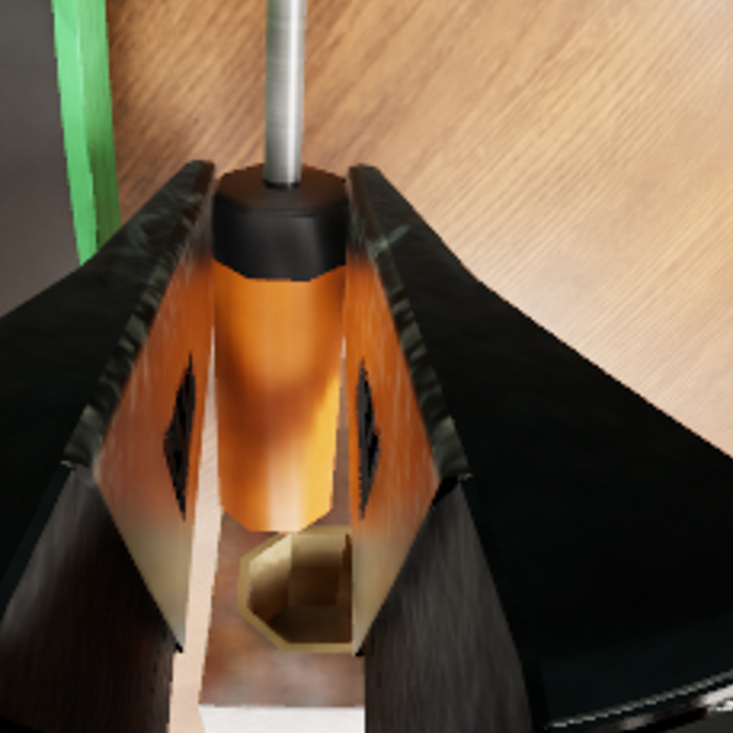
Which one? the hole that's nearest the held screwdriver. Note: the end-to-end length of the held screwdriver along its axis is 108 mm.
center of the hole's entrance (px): [318, 586]
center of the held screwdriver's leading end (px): [275, 497]
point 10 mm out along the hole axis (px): [321, 557]
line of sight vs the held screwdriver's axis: 43°
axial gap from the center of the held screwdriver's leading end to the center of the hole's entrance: 2 mm
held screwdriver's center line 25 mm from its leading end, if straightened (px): [275, 405]
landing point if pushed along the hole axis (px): [275, 505]
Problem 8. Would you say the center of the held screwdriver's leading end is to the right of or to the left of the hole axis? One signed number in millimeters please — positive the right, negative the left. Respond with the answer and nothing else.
-8
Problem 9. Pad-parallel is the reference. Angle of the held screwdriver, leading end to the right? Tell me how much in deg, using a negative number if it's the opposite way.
0
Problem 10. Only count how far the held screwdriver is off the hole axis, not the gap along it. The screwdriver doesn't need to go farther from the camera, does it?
No, it doesn't.
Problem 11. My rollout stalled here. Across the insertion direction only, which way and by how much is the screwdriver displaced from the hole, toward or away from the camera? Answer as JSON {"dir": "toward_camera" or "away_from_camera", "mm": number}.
{"dir": "away_from_camera", "mm": 17}
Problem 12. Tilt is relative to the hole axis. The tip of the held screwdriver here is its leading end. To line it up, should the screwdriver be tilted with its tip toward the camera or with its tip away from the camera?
Tilt it 8° with its tip away from the camera.
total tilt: 8°
